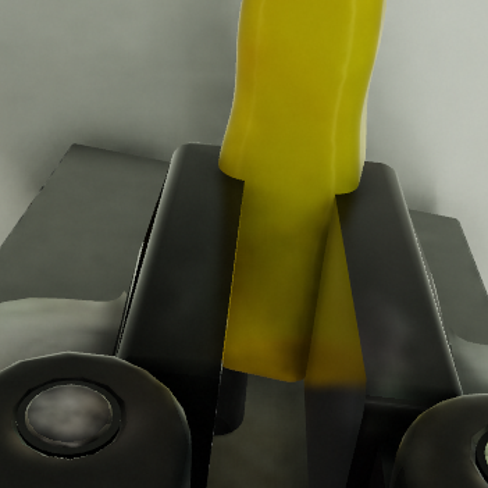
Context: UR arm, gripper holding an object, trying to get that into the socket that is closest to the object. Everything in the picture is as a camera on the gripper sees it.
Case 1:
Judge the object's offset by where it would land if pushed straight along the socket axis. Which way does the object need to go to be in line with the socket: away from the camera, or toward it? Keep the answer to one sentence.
It needs to go toward the camera.
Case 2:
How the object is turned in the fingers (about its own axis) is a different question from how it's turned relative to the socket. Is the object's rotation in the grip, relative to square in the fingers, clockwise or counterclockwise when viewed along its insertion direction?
Clockwise
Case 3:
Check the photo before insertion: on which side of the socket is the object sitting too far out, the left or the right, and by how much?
The right, 9.1 mm
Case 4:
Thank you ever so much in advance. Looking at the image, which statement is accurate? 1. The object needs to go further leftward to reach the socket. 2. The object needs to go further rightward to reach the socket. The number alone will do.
1
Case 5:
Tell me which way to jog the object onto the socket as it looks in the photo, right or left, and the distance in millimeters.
Left, 9.1 millimeters
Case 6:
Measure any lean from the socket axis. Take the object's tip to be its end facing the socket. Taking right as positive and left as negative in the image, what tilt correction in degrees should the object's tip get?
-4.4°
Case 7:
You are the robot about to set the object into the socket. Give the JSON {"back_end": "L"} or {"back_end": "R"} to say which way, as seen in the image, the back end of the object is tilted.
{"back_end": "L"}
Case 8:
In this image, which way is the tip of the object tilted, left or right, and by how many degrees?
Right, 4.4 degrees
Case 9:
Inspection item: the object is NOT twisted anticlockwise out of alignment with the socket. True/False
True
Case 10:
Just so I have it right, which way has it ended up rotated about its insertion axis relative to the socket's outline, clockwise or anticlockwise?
Clockwise
